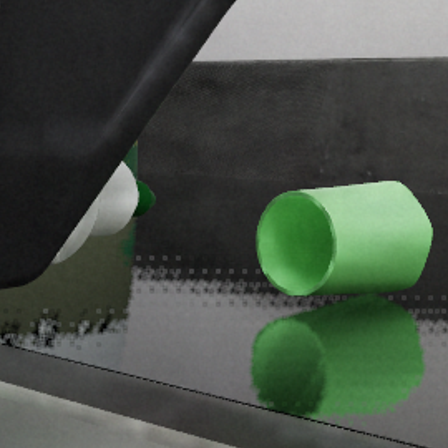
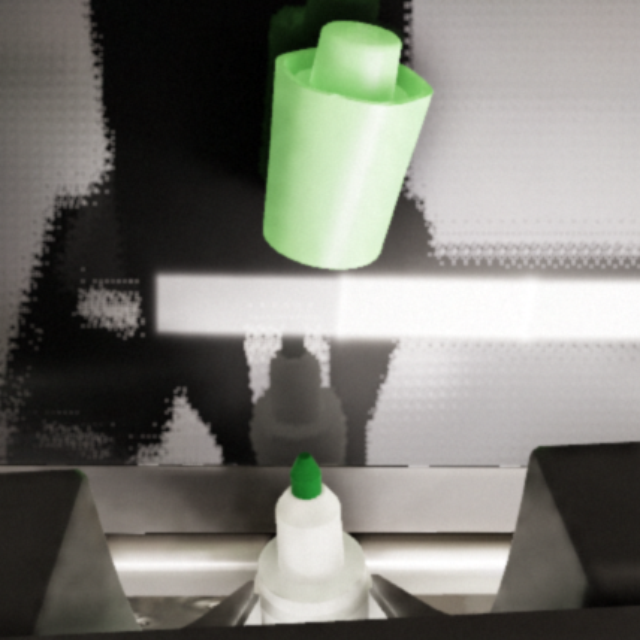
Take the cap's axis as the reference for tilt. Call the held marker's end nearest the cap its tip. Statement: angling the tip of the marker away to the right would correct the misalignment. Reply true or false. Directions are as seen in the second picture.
true
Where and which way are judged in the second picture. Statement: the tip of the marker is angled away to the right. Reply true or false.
false
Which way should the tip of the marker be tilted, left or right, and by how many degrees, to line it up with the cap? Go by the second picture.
Right, 12.8 degrees
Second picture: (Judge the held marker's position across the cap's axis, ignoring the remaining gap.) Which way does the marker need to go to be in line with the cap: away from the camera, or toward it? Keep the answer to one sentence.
It needs to go away from the camera.
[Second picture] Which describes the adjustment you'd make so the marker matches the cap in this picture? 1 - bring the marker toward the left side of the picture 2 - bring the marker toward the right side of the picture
1
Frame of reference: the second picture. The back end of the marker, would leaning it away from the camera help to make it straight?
Yes
